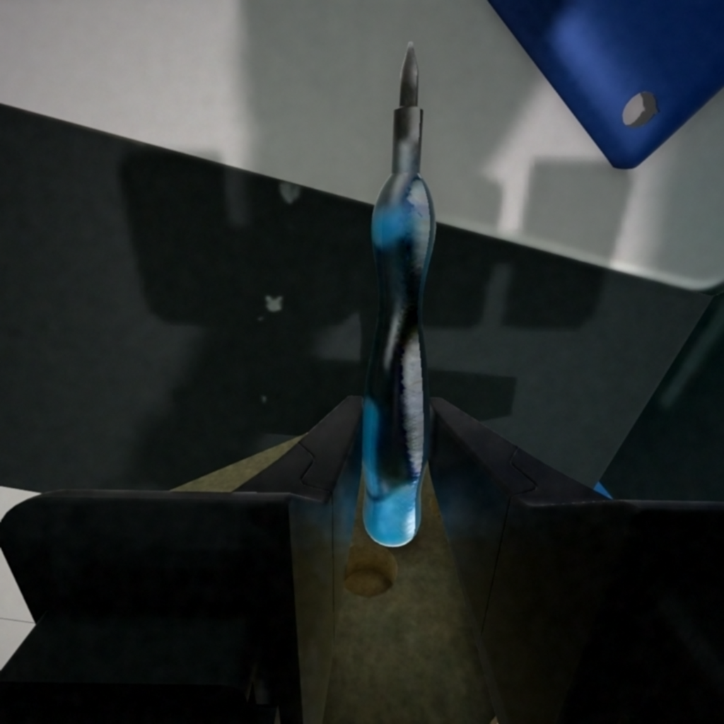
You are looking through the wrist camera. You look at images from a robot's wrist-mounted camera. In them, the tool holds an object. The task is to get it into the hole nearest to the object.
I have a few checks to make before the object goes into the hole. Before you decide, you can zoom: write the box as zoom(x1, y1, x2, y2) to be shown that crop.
zoom(160, 310, 520, 670)
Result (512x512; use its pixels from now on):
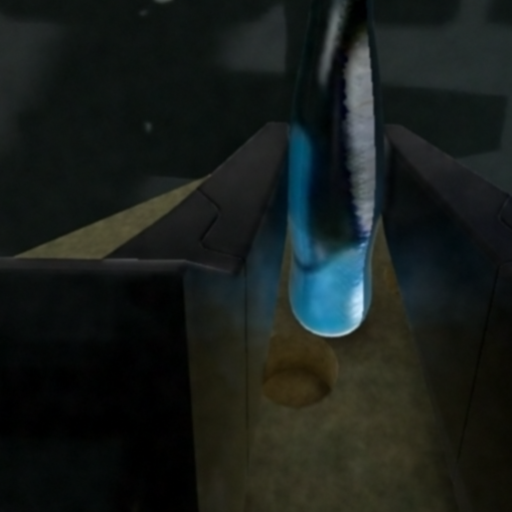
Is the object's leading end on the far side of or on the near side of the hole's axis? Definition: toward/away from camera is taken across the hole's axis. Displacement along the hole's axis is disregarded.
far side
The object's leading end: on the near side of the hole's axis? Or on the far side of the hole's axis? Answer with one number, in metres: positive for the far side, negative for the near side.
0.007
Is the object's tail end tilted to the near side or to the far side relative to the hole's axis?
far side
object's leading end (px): (328, 314)
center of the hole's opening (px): (295, 366)
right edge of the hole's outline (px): (338, 367)
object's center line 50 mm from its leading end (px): (338, 99)
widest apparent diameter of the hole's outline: 86 px
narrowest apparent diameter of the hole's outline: 77 px
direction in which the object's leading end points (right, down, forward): [-0.01, 0.93, 0.36]
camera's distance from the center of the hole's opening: 13.1 cm
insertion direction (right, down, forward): [0.01, 0.91, 0.42]
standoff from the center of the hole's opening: 0.007 m
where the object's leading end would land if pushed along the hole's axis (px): (328, 338)
